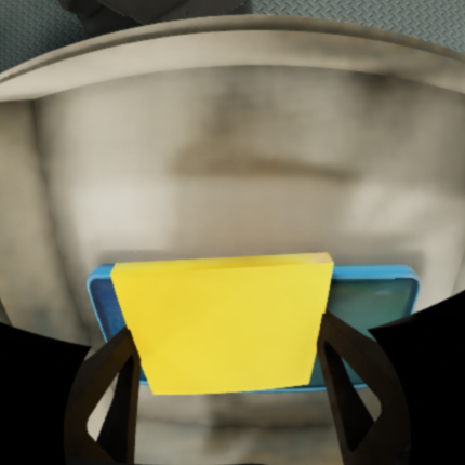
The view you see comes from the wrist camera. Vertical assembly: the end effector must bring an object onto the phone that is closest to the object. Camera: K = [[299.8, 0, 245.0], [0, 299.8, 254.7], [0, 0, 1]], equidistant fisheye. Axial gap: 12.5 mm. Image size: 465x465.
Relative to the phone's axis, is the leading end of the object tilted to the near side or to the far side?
Near side
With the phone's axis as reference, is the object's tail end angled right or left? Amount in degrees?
Right, 8°
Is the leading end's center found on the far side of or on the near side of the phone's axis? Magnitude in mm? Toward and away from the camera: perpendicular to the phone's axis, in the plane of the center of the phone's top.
Near side, 20 mm
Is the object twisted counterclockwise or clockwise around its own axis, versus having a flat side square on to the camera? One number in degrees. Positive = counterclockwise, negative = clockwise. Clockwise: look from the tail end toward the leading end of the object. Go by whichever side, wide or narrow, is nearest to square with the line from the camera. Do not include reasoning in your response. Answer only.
1
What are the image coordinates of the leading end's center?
(226, 331)
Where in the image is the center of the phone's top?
(251, 346)
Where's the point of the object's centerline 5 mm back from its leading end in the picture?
(226, 339)
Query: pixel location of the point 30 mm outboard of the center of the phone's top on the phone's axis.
(249, 391)
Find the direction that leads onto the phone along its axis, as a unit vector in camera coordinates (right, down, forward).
[0.05, -0.45, 0.89]
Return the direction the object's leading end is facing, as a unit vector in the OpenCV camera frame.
[-0.09, -0.50, 0.86]
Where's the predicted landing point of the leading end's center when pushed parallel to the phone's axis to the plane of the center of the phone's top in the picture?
(229, 314)
